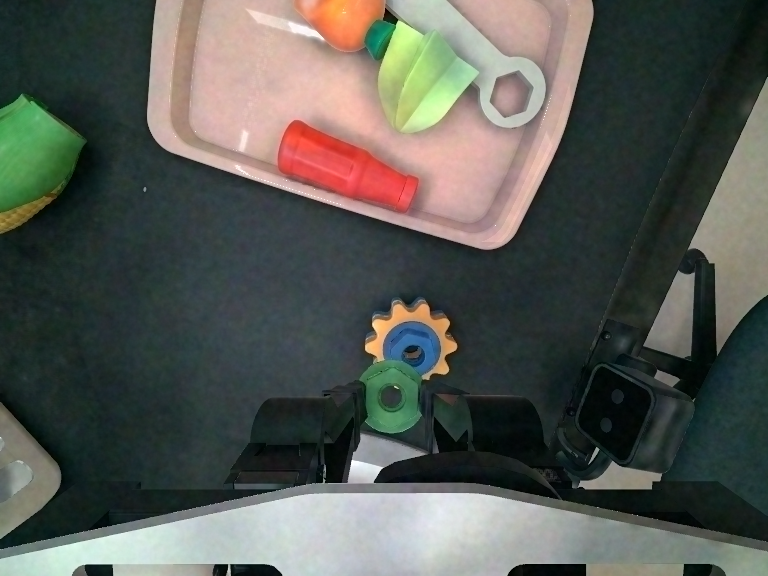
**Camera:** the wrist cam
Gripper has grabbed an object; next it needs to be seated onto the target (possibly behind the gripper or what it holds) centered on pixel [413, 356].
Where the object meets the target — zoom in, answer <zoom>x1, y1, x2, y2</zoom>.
<zoom>310, 270, 480, 440</zoom>
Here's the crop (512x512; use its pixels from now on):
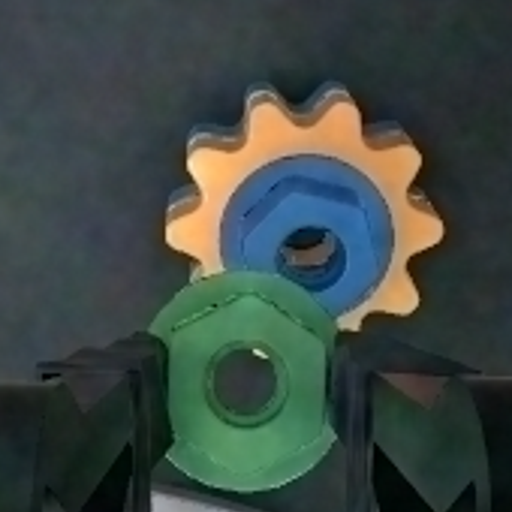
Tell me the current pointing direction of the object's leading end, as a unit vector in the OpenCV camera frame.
[-0.01, 0.20, 0.98]
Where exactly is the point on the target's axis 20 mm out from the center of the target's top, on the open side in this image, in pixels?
(321, 302)
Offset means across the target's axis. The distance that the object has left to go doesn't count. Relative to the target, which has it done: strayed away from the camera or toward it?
away
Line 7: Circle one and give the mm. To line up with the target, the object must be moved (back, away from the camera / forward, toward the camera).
Forward, toward the camera, 6.6 mm
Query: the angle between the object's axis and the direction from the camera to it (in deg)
4.5 degrees
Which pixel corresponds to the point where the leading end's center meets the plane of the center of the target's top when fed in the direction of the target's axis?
(239, 305)
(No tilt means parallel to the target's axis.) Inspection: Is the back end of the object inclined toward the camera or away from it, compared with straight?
The back end is inclined 21.4° toward the camera.
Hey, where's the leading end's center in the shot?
(244, 377)
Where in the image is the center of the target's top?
(311, 260)
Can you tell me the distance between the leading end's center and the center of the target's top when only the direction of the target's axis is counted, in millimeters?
29.8 mm
